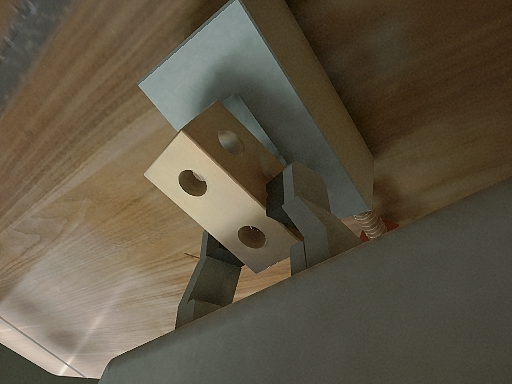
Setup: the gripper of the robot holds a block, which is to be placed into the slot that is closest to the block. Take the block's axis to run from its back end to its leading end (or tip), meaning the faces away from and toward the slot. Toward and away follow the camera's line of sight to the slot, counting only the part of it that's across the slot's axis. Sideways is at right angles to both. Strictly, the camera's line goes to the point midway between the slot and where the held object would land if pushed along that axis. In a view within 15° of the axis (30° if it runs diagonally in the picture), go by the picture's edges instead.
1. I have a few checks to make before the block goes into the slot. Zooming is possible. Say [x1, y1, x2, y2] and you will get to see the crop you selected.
[80, 10, 340, 270]
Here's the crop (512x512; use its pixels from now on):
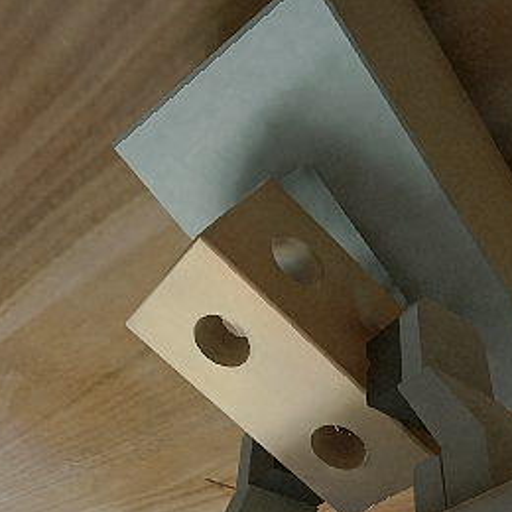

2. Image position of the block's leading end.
[333, 315]

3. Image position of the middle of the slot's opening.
[339, 301]

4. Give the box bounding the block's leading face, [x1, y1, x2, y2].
[198, 173, 472, 431]

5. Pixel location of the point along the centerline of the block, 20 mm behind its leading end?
[300, 366]

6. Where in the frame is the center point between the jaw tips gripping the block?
[351, 377]

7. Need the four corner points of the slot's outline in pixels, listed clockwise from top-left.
[212, 223], [308, 162], [459, 375], [362, 406]

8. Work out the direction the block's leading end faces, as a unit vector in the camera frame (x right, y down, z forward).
[0.31, -0.56, 0.77]

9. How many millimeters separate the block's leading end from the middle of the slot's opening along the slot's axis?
8.2 mm

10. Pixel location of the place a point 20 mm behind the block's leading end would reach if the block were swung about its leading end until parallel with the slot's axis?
[302, 373]

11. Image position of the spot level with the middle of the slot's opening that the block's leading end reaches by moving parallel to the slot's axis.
[343, 295]

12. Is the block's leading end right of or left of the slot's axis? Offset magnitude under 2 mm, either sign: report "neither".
neither

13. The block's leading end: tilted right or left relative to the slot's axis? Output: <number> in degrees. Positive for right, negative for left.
3

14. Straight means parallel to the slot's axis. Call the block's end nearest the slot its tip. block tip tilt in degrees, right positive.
3

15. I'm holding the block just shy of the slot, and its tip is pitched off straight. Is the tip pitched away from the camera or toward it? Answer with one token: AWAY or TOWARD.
AWAY

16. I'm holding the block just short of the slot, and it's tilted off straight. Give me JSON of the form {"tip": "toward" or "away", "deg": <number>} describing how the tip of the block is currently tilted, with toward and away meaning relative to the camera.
{"tip": "away", "deg": 4}

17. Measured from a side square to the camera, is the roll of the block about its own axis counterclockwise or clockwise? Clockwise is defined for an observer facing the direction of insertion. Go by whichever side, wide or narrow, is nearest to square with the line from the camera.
Clockwise

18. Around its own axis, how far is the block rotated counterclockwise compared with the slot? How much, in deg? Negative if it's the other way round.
13

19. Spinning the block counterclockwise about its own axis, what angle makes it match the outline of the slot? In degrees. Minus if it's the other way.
-13

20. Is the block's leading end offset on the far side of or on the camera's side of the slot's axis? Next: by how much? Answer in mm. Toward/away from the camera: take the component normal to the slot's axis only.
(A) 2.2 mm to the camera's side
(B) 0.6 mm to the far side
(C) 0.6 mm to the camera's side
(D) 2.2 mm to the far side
A

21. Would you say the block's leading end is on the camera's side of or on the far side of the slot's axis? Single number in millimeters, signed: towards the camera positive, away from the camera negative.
2.2
